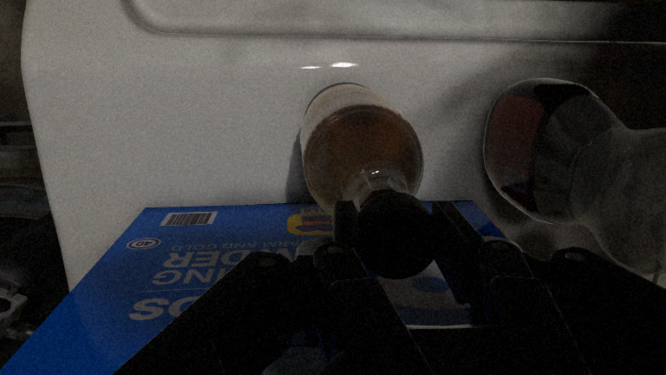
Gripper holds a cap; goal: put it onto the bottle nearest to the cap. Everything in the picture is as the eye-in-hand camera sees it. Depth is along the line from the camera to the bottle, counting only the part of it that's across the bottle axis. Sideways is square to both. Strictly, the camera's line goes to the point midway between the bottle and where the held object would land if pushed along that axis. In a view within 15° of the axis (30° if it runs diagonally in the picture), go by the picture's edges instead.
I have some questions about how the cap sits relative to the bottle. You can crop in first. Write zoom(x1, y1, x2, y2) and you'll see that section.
zoom(300, 130, 460, 290)
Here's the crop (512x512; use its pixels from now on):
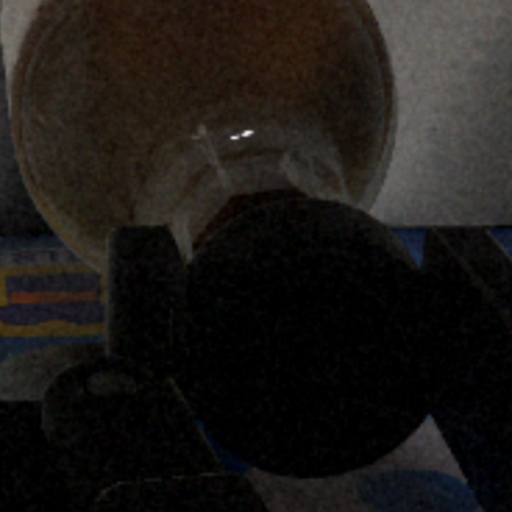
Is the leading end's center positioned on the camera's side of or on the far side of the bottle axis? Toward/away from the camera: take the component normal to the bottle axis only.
Camera's side
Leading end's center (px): (297, 317)
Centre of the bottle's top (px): (270, 262)
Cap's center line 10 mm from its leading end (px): (313, 353)
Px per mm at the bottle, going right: 7.6
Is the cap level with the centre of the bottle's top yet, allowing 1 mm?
No
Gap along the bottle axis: 21 mm
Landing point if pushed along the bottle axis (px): (267, 247)
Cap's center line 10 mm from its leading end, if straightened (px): (314, 355)
